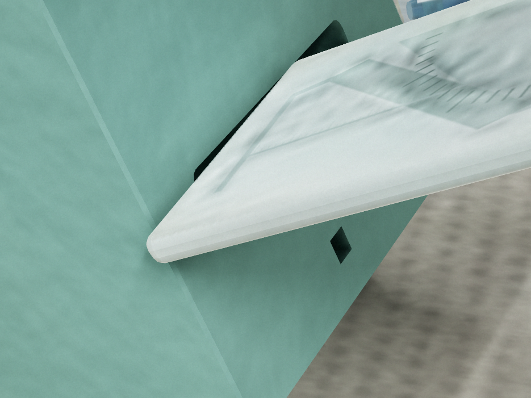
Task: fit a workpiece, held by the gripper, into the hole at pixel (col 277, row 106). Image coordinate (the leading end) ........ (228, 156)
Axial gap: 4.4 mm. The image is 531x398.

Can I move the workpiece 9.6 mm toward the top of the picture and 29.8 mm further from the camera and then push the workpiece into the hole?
No. Swing the workpiece's rear end 5° toward the bottom of the picture and 3° further from the camera, pivoting on its leading end. Roll it 2° clockwise, as seen from its rear end. Then make that move, and slide it straight in.

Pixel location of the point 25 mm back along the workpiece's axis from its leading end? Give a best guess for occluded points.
(311, 131)

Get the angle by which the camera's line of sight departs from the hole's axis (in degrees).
55°

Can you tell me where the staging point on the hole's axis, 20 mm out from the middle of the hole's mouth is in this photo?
(345, 93)

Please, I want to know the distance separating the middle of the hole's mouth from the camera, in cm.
37.8 cm

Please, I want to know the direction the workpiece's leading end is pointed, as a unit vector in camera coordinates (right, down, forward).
[-0.71, 0.23, 0.67]

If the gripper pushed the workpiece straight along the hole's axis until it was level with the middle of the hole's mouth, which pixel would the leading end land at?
(213, 159)
